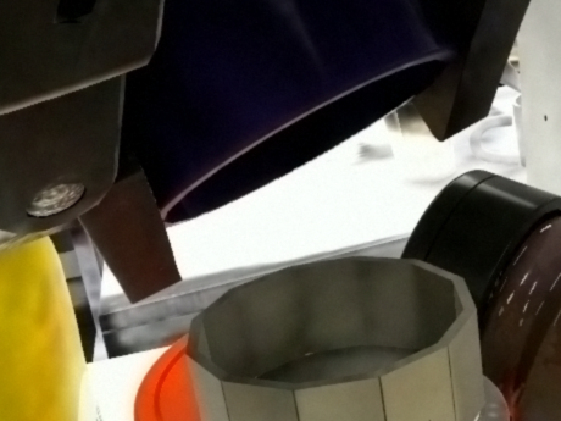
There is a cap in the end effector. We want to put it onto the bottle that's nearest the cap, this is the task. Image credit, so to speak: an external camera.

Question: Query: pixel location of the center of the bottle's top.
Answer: (328, 313)

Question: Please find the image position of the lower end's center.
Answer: (305, 147)

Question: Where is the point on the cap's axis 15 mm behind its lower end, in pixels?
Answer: (243, 31)

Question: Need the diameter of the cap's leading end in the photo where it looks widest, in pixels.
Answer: 357 px

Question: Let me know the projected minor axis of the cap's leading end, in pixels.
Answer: 46 px

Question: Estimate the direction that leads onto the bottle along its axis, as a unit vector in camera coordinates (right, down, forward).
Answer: [0.15, 0.89, 0.42]

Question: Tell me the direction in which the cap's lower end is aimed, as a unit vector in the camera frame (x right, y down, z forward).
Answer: [0.48, 0.88, 0.04]

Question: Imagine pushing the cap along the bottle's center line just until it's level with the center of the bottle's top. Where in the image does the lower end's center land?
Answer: (331, 301)

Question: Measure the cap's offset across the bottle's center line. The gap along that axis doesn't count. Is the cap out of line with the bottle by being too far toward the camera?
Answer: No

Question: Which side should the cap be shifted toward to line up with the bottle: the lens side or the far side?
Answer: the lens side

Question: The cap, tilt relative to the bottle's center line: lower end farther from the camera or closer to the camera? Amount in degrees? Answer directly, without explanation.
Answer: Closer, 23°

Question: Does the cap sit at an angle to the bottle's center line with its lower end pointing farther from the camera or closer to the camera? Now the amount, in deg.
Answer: Closer, 23°
